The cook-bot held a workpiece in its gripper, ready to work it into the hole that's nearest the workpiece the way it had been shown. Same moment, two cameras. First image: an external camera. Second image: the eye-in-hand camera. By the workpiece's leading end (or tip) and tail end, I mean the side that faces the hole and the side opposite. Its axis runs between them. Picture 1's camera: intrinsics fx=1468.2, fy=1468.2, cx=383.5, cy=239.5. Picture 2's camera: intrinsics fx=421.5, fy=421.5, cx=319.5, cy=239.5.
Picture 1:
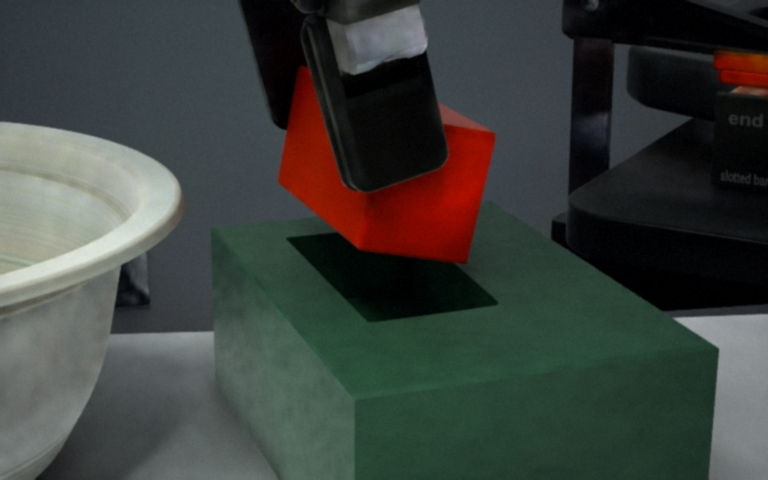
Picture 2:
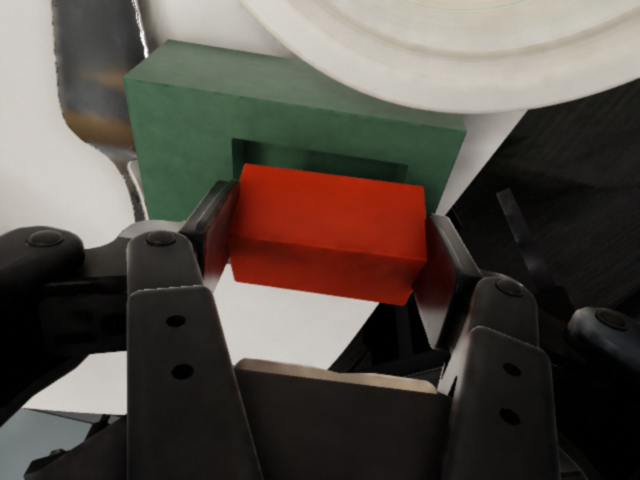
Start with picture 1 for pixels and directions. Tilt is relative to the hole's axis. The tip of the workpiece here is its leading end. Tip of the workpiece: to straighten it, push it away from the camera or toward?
Away
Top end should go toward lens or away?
toward
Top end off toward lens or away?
away
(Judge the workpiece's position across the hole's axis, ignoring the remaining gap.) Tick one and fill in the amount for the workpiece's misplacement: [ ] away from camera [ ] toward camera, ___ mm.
Away from camera, 4.4 mm
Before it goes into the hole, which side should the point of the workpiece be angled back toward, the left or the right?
It should be angled back toward the right.
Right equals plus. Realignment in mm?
4.6 mm
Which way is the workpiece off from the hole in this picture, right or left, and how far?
Left, 4.6 mm
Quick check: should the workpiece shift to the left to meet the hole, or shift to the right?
It should shift to the right.
